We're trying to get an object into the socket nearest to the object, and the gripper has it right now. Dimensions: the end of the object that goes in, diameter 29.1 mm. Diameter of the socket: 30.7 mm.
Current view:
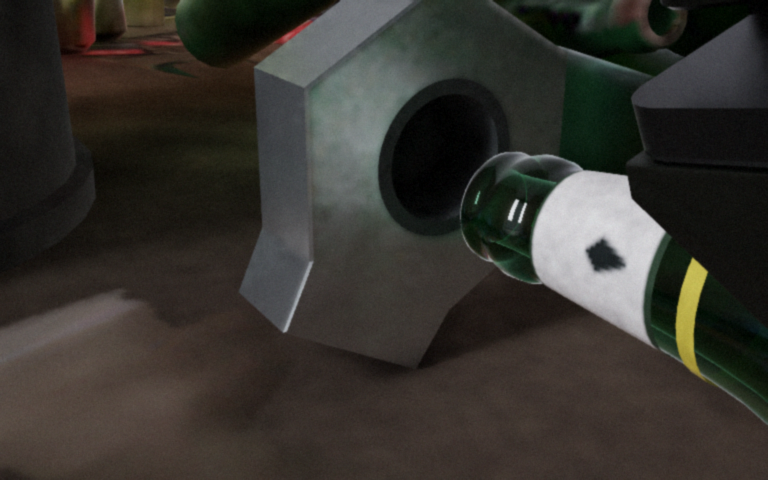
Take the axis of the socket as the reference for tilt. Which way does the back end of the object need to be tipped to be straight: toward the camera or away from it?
The back end needs to be tipped toward the camera.
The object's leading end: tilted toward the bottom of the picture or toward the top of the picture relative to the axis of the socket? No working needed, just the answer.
down
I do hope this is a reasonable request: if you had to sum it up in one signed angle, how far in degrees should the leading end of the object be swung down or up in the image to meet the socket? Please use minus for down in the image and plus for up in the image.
+4°
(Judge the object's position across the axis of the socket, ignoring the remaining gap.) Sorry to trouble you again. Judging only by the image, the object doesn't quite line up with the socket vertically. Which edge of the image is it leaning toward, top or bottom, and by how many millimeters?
Bottom, 4.8 mm
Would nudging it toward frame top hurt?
No
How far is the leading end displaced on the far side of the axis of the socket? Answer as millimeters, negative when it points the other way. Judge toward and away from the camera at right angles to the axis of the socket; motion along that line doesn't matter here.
+14.8
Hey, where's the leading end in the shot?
[497, 204]
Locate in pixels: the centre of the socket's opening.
[446, 159]
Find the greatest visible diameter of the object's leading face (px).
109 px
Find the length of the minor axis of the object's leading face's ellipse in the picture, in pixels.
72 px
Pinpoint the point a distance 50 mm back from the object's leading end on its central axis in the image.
[678, 267]
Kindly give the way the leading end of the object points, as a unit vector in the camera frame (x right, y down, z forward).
[-0.61, -0.28, 0.74]
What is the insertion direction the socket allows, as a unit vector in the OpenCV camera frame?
[-0.54, -0.33, 0.78]
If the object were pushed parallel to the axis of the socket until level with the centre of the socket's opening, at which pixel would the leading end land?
[480, 196]
